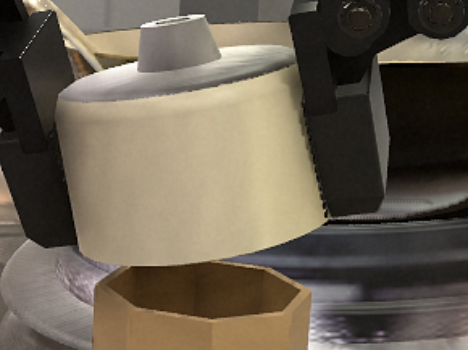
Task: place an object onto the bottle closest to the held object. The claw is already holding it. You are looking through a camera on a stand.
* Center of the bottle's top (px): (203, 287)
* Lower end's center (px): (207, 232)
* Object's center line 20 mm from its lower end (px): (185, 97)
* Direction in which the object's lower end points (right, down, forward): [0.17, 0.96, 0.23]
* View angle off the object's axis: 74.4 deg
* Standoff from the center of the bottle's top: 8.3 mm
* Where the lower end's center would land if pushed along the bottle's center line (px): (204, 287)
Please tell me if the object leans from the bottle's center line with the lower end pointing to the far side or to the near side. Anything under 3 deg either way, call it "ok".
ok
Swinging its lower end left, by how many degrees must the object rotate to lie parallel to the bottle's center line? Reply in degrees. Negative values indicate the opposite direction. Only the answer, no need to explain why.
+12.1
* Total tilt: 12.1 deg
